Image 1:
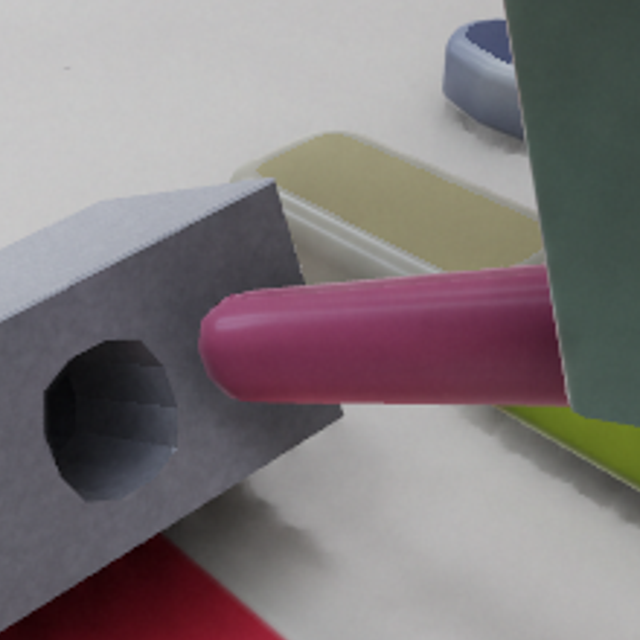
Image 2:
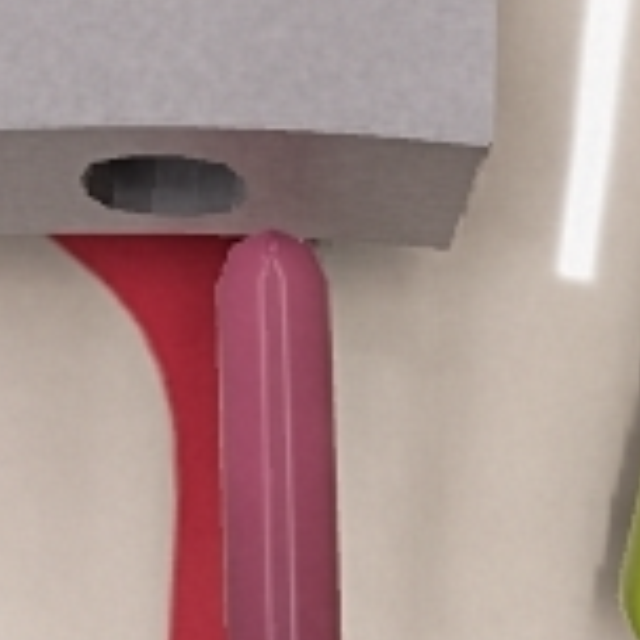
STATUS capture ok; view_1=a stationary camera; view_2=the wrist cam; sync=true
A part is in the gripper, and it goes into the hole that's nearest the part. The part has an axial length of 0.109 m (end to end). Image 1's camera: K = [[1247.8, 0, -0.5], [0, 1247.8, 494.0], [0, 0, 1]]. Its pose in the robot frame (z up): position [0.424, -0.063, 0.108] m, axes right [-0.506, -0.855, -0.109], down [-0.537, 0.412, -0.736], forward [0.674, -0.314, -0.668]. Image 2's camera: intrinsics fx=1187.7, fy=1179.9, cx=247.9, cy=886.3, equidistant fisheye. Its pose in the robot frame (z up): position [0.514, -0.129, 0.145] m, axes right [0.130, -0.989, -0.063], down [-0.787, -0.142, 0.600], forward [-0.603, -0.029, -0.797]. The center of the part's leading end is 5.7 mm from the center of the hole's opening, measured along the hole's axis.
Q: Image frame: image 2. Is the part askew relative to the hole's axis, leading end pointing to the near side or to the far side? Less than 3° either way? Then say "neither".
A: neither
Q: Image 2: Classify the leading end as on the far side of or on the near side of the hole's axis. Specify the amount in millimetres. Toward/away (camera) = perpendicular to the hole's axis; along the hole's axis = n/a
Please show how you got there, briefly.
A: Image 2: leading end at (271, 233), hole at (164, 187)
Image 1: leading end at (216, 347), hole at (113, 420)
Let g be the gap along the axis, d the offset away from image 2's camera, and s the offset to the right in image 2
s ≈ 10.0 mm
In image 2 it looks 3.5 mm out along the axis: 0.93 g + 0.38 d - 0.02 s = 3.5
In image 1 it looks -8.5 mm across the axis (down is positive): 0.89 d - 0.46 s = -8.5
Solving: g = 5.8 mm, d = -4.4 mm
So: 4.4 mm to the near side
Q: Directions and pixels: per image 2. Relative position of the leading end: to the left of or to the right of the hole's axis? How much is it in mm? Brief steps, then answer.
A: Leading end at (271, 233), hole at (164, 187)
Gap along the axis ≈ 5.7 mm
Pushed straight in, it lands at (275, 177)
Its miss has a component of 109.8 px right
Scale that way ≈ 10.98 px/mm
Offset = 109.8 / 10.98 = 10.0 mm
So: 10.0 mm right
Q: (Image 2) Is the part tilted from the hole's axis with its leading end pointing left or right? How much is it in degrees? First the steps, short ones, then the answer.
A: Leading end at (271, 233)
30 mm back along its center line: (281, 555)
If it were straight, that would be at (250, 555)
The difference has a component of 31.0 px right
At about 11.56 px/mm, that's 31.0 / 11.56 = 2.7 mm
Its back end leans asin(2.7 / 30) = 5° that way, so its leading end points left
So: 5° left
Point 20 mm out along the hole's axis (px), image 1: (243, 439)
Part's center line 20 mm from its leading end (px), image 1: (379, 340)
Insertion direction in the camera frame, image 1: [-0.48, -0.13, 0.87]
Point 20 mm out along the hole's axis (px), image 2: (148, 385)
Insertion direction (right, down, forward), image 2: [0.06, -0.98, -0.20]
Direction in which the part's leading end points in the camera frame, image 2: [-0.03, -0.98, -0.17]
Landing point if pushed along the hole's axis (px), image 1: (181, 346)
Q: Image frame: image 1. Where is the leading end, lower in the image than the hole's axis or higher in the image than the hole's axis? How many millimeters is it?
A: 8.0 mm higher
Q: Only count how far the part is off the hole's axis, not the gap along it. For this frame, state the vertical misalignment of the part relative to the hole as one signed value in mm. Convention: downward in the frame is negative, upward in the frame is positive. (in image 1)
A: +8.0 mm
